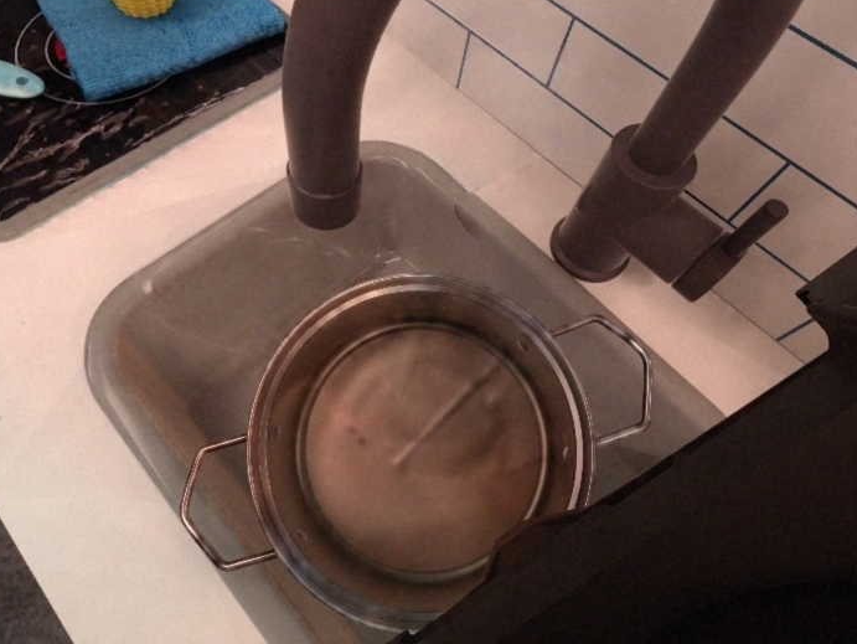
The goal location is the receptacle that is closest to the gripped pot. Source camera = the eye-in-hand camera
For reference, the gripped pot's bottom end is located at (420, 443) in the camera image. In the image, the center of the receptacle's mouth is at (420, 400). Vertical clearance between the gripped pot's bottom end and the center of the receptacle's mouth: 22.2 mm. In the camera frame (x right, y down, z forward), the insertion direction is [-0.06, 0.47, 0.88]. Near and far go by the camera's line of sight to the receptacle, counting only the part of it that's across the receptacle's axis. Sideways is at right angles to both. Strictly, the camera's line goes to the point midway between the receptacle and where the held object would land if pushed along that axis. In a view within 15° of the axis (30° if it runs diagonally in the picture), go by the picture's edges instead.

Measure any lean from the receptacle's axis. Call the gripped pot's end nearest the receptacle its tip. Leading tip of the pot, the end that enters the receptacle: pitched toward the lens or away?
Away
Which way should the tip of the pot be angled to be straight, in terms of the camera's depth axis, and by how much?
Toward the camera, 12°
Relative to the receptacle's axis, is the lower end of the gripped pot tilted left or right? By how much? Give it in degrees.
5 degrees right
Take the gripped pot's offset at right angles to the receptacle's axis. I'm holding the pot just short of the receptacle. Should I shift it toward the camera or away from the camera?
I should shift it away from the camera.
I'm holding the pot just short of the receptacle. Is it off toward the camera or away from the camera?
It's off toward the camera.
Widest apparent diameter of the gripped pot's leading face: 263 px
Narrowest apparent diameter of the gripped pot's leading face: 252 px
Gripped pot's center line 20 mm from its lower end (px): (417, 439)
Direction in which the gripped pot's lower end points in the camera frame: [0.11, 0.32, 0.94]
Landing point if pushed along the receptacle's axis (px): (413, 457)
